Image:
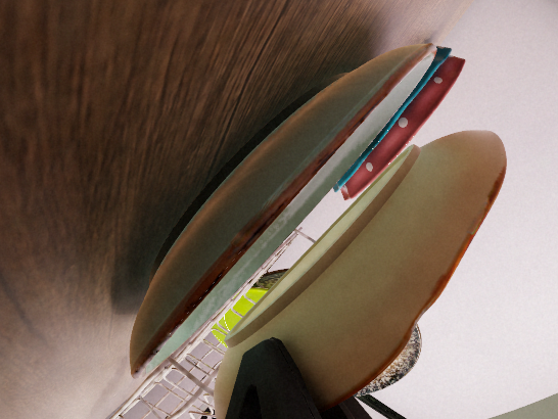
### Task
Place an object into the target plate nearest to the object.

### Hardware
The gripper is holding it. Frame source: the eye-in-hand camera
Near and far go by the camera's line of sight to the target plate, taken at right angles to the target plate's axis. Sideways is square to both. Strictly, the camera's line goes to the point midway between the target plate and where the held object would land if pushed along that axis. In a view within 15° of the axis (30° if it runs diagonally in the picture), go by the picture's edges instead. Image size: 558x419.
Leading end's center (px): [320, 242]
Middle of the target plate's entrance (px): [293, 221]
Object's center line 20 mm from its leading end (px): [348, 268]
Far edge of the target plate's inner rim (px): [298, 225]
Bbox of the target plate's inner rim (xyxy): [143, 55, 429, 368]
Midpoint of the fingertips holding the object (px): [279, 348]
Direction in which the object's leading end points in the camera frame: [-0.72, -0.67, 0.18]
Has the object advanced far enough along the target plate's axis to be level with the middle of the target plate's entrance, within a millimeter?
No
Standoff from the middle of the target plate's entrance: 16.7 mm
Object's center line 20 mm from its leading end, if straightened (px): [349, 267]
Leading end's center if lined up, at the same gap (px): [320, 244]
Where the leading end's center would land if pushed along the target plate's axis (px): [295, 221]
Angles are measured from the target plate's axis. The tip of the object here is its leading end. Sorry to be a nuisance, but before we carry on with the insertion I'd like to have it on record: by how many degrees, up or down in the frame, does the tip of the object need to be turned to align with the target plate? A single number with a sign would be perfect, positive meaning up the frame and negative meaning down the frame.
-2°
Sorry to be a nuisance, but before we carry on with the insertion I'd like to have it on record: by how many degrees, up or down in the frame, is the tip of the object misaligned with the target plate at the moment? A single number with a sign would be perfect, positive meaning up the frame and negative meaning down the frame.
+2°
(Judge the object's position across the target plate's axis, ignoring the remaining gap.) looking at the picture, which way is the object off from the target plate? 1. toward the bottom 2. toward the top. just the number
2
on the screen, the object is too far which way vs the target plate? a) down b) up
b
